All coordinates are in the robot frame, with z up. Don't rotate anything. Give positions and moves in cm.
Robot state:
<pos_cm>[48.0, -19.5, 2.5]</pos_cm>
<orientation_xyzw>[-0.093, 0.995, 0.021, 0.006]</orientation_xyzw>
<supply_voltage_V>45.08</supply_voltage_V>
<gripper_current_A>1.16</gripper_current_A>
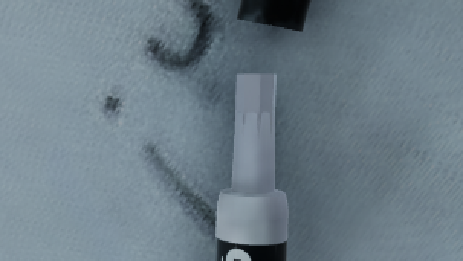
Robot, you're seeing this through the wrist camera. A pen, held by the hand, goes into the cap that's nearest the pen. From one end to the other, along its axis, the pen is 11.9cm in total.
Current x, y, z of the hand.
[48.0, -19.5, 2.5]
